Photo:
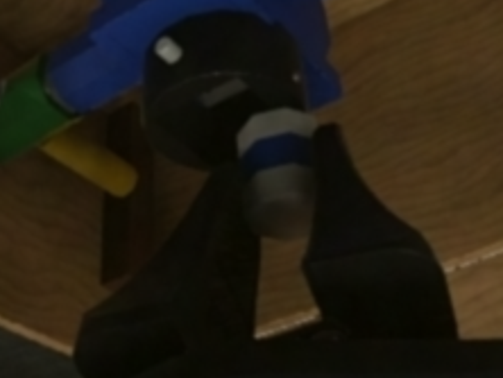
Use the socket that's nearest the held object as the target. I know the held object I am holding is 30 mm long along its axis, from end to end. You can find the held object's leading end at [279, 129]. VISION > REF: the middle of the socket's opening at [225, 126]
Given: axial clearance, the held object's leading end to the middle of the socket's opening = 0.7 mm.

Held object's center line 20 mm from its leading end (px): [286, 189]
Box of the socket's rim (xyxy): [151, 76, 298, 170]
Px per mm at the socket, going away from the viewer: 2.3
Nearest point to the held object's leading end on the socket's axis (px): [226, 128]
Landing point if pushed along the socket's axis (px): [279, 127]

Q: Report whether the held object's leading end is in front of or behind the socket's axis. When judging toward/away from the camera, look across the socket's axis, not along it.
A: Behind

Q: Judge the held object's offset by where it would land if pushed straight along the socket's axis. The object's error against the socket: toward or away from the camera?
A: Away

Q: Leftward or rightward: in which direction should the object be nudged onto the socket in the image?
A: Leftward
